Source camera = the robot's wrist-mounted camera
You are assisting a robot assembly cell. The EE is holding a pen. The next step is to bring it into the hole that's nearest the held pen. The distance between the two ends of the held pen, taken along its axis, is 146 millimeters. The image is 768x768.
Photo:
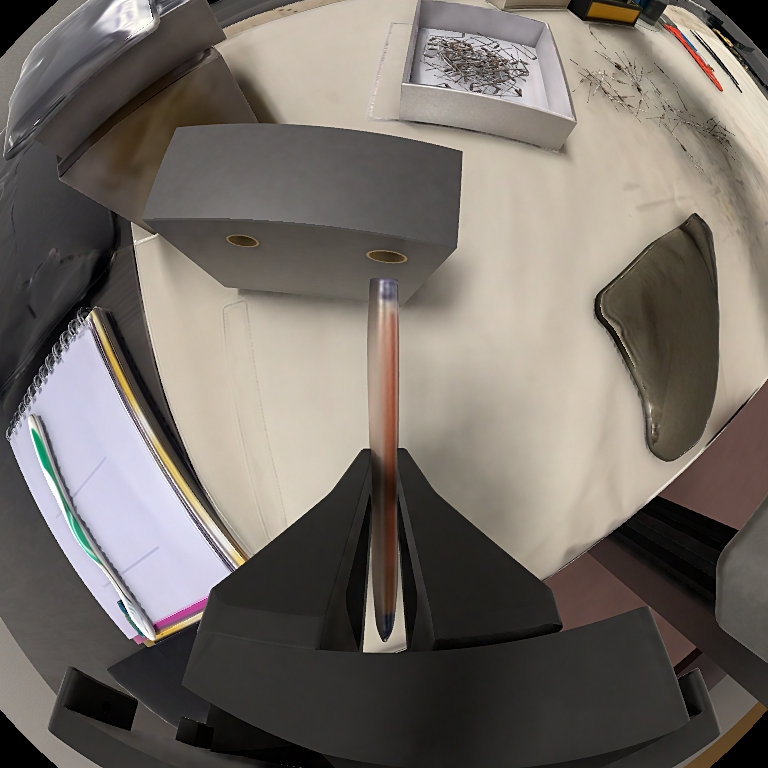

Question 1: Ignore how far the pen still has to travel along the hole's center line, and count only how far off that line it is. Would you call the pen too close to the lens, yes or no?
No
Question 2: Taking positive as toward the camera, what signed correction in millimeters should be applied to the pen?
+1.5 mm
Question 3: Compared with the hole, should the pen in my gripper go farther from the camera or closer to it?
It should go closer to the camera.
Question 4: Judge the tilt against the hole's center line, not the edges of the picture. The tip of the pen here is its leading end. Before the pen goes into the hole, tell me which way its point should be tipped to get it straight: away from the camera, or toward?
Away
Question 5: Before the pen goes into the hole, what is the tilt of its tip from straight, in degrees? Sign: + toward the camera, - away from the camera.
+4.8°
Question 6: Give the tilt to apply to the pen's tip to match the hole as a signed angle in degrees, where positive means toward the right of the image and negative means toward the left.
+7.3°
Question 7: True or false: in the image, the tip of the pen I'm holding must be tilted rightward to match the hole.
True
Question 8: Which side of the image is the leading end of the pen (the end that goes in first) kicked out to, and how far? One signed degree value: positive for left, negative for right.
7.3°
